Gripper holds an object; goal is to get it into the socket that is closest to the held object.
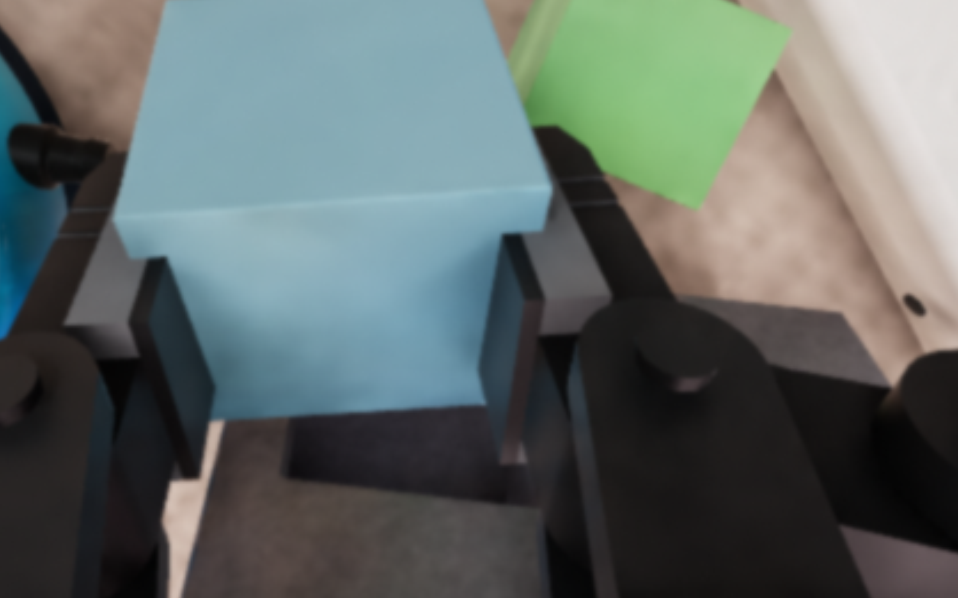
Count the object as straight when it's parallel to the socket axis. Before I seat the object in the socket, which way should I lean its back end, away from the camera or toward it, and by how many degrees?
Away from the camera, by 11 degrees.
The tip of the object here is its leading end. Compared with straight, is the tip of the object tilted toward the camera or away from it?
The tip is tilted 11° away from the camera.
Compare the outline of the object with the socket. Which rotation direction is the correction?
Clockwise
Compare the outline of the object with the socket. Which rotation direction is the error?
Counterclockwise
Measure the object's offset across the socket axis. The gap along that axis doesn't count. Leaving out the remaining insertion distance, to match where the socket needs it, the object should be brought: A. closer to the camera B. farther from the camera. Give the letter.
B
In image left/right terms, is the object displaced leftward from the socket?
Yes
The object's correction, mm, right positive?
12.1 mm
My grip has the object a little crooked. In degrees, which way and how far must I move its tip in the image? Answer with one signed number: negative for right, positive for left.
5°
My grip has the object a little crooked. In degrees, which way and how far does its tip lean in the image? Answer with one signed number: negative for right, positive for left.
-5°
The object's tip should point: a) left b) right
a
